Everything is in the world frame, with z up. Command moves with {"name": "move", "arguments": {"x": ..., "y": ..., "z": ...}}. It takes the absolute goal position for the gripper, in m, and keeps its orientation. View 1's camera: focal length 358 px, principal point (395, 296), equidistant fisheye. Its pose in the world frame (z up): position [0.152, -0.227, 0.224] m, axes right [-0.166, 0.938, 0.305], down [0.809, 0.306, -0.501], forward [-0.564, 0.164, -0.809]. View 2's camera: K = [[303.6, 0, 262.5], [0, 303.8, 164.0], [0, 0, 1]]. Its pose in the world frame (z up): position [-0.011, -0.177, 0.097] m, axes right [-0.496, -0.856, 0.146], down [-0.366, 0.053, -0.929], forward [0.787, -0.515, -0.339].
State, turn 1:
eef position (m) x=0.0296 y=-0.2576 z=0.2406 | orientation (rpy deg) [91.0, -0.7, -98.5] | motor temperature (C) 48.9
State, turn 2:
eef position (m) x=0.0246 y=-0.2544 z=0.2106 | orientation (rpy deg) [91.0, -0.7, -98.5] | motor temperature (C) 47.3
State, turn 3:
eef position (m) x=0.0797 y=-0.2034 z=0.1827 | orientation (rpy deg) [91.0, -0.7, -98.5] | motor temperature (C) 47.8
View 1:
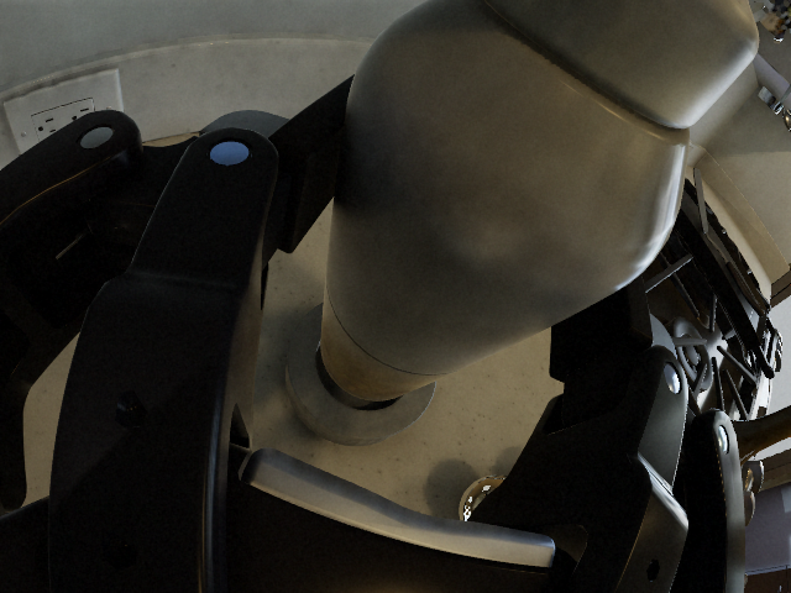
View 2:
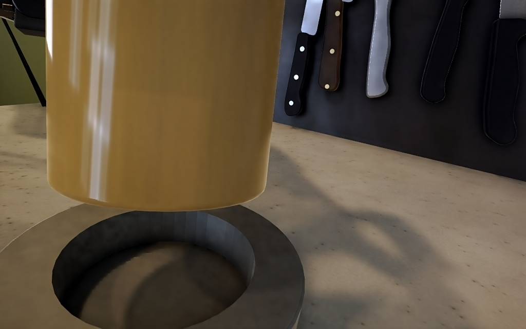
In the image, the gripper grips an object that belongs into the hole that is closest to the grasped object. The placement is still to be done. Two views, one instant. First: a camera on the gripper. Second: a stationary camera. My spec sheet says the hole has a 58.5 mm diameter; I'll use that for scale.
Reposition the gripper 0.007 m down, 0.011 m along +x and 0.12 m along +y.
{"name": "move", "arguments": {"x": 0.0907, "y": -0.0834, "z": 0.1757}}
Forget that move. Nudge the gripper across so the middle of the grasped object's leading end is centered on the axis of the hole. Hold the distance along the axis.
{"name": "move", "arguments": {"x": 0.0791, "y": -0.2030, "z": 0.1827}}
